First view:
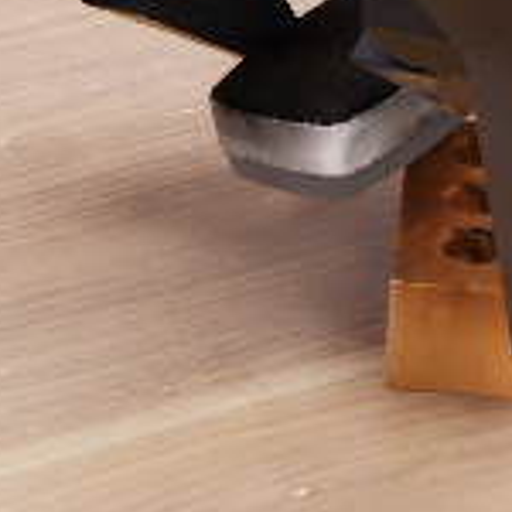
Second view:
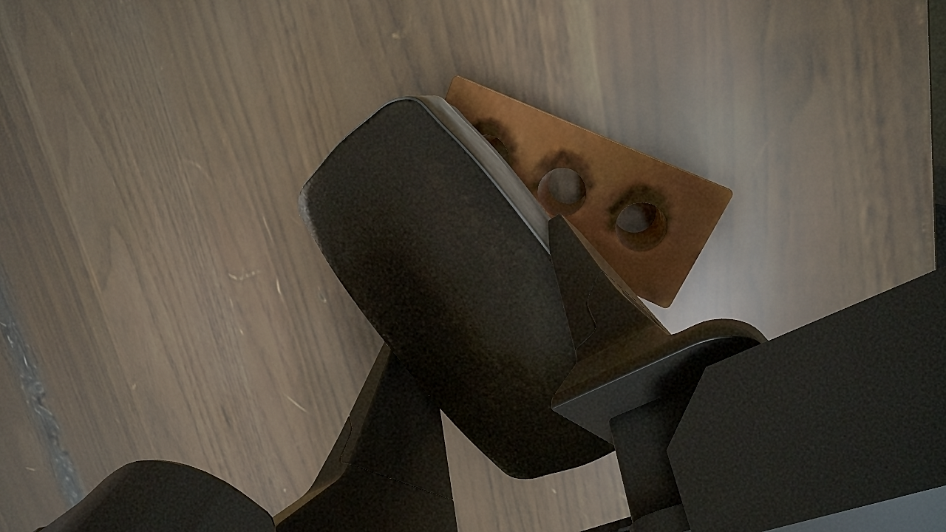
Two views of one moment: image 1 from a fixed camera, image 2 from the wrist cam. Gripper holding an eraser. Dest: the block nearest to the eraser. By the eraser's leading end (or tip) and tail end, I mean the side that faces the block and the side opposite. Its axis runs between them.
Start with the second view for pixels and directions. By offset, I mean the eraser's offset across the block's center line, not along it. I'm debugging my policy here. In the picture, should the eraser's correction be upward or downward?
Upward

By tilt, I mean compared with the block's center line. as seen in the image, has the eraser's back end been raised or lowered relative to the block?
it's been lowered.

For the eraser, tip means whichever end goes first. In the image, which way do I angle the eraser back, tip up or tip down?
Tip down

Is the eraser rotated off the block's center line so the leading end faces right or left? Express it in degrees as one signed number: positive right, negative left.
+5
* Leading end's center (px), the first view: (383, 114)
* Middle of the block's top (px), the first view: (472, 199)
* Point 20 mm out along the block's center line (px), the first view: (477, 143)
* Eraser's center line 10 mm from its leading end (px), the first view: (379, 85)
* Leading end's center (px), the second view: (494, 274)
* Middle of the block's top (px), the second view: (561, 192)
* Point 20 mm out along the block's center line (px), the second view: (556, 198)
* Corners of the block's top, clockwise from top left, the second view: (453, 72), (737, 191), (668, 312), (409, 193)
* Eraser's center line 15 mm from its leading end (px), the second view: (479, 293)
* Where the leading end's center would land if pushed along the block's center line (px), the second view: (507, 259)
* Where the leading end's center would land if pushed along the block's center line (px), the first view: (379, 178)

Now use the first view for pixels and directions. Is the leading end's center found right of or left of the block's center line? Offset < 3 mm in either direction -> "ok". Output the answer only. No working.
Left

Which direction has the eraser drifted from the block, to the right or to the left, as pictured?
It has drifted to the left.

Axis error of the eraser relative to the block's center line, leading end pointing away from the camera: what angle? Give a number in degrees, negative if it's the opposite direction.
-2

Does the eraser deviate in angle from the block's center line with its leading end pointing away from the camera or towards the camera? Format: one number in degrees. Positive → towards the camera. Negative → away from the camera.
+2
